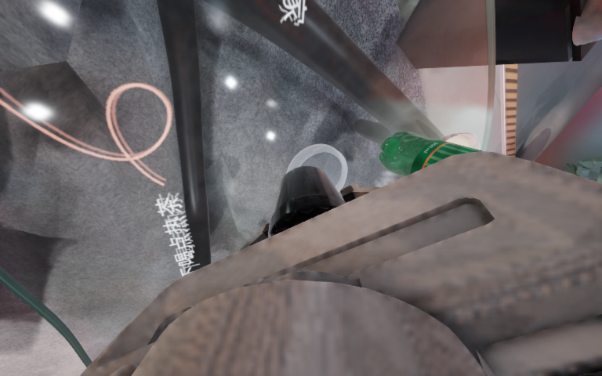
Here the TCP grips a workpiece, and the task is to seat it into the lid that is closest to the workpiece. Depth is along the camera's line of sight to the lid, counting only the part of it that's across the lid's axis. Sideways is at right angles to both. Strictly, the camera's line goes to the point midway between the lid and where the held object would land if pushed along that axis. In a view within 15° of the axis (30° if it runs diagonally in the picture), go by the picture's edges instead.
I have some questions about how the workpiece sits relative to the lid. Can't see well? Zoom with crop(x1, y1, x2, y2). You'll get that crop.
crop(230, 80, 380, 230)
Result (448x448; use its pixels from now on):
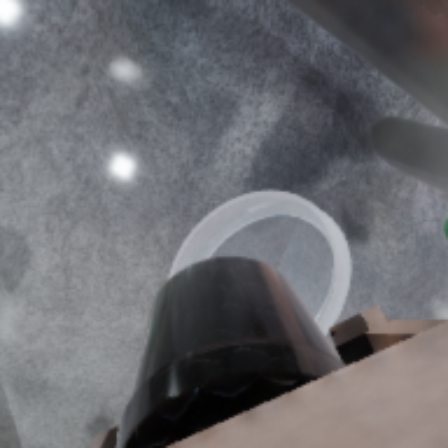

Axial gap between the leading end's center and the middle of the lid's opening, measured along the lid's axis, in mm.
8.8 mm

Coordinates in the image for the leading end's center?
x=224, y=322

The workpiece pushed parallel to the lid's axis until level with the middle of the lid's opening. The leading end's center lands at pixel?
x=214, y=310

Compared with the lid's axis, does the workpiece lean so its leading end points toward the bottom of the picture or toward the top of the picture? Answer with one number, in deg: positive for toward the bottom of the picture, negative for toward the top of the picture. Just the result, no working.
-17

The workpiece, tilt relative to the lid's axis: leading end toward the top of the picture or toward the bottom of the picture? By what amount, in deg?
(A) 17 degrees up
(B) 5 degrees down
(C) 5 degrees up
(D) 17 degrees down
A

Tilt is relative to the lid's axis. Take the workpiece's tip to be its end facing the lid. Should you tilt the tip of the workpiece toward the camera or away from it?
toward

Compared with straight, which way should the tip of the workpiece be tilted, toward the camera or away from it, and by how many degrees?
Toward the camera, 9°

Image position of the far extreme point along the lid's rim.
x=312, y=340

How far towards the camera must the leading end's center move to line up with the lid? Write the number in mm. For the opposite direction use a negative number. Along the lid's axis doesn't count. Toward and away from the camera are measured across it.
-13.2

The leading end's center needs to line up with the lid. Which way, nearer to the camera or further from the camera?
further

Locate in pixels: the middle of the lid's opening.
x=270, y=296

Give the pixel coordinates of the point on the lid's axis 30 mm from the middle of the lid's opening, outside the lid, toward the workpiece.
x=315, y=336

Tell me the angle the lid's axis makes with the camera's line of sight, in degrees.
39
